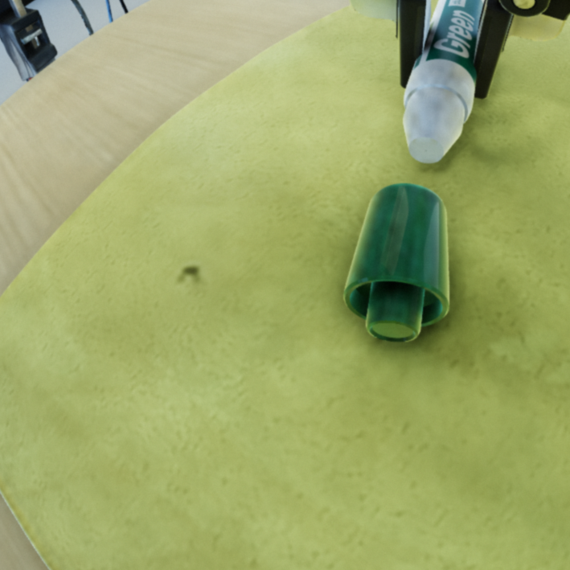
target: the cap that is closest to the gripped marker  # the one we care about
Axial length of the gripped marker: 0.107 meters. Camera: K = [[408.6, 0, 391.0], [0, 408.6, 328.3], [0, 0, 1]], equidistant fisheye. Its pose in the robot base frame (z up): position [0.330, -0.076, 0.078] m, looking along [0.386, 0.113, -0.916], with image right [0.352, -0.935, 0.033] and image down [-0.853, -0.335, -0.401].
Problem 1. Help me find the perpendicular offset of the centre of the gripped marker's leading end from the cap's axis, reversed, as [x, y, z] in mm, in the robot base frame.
[-0.6, 2.4, -3.7]
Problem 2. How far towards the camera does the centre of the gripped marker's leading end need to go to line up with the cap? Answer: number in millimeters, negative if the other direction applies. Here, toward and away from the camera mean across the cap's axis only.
-3.7
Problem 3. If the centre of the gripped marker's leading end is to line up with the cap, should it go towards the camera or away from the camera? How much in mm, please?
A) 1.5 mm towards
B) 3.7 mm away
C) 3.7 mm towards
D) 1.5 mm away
B
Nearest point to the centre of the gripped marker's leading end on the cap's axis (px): (413, 161)
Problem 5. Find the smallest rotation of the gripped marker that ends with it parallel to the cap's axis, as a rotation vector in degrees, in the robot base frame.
[0, 1, 5]
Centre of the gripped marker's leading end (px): (426, 150)
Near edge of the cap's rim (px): (410, 184)
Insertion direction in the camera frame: [-0.12, 0.91, -0.41]
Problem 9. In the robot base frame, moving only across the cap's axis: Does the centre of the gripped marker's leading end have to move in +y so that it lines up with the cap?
Yes
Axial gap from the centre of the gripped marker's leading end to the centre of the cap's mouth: 15.1 mm
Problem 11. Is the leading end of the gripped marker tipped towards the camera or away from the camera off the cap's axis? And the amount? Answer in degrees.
Away, 1 degree
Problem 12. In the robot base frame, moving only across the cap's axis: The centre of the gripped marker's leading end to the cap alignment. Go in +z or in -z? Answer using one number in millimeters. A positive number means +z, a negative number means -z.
-3.7
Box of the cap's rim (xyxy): [372, 184, 443, 230]
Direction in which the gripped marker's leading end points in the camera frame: [-0.20, 0.90, -0.39]
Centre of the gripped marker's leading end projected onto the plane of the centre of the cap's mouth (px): (421, 198)
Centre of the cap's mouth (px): (407, 209)
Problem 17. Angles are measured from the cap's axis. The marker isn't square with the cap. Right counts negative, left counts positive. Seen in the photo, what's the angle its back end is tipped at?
-5°
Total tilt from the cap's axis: 5 degrees
